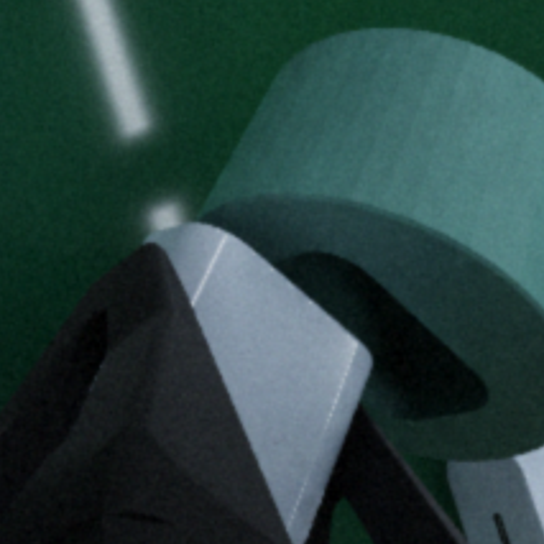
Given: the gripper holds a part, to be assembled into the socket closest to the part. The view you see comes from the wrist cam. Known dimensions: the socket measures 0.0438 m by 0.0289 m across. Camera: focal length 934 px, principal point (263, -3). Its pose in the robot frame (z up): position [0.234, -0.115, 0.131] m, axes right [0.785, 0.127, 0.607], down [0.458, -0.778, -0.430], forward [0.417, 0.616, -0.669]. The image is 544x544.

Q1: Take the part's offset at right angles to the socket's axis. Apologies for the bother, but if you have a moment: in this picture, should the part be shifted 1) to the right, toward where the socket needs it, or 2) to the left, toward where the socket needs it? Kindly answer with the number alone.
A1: 1
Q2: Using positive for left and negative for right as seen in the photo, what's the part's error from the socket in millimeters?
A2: +19 mm
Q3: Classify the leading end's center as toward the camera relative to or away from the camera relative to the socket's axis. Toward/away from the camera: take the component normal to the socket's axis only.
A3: Toward
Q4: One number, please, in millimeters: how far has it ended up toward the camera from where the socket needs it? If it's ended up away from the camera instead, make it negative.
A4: +5 mm
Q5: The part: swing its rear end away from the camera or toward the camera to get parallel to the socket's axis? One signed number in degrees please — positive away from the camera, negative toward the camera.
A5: -8
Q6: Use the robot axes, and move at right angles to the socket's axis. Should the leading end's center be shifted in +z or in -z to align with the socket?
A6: +z
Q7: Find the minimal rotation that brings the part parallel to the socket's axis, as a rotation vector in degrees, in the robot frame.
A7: [-7, 3, -3]
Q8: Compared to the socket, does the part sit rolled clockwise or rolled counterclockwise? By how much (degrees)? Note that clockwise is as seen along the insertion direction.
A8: Clockwise, 3°
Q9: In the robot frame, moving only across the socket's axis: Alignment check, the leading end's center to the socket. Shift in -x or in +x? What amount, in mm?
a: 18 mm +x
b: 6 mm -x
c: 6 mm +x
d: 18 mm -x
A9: a
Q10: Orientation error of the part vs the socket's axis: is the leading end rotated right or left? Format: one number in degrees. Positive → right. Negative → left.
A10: 2
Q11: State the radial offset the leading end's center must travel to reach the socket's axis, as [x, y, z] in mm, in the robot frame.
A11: [18.2, -6.2, 5.5]
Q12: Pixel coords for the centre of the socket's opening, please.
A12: (364, 341)
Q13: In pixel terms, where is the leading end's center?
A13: (259, 298)
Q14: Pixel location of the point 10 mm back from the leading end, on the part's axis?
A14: (233, 351)
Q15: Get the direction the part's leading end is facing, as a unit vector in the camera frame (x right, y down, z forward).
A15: [0.42, -0.67, 0.61]
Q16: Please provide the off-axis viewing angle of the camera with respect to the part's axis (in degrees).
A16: 68°
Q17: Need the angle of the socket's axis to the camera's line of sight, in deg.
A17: 60°
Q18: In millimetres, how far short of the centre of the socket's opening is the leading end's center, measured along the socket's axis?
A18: 4 mm
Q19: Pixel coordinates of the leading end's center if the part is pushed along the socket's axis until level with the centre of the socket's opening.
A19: (267, 279)
